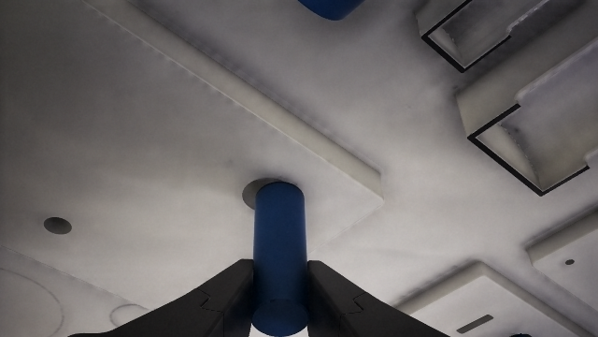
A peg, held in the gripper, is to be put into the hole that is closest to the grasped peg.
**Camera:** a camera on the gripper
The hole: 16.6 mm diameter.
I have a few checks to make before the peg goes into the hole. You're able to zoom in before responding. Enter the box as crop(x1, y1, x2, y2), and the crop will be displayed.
crop(180, 77, 440, 337)
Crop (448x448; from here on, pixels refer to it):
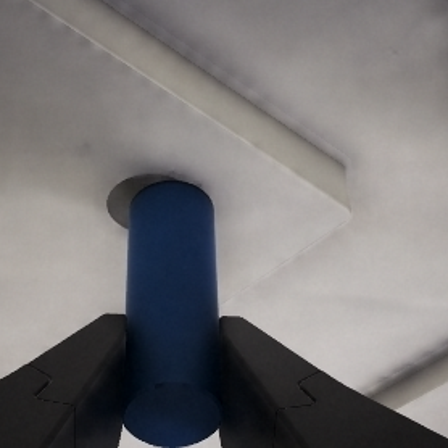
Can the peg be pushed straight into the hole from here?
No. Tilt the peg's tail end 6.6° to the far side, pivoting on its leading end. Move the peg 3.7 mm left. Then guide it straight in.
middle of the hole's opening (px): (151, 205)
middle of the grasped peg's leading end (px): (171, 210)
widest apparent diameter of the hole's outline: 89 px
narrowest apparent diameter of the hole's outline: 59 px
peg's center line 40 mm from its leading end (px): (172, 375)
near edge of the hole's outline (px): (151, 174)
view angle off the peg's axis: 41.8°
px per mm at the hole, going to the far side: 3.5
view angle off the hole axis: 48.1°
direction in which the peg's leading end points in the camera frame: [-0.02, -0.63, 0.77]
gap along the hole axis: 1.6 mm
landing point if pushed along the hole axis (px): (171, 204)
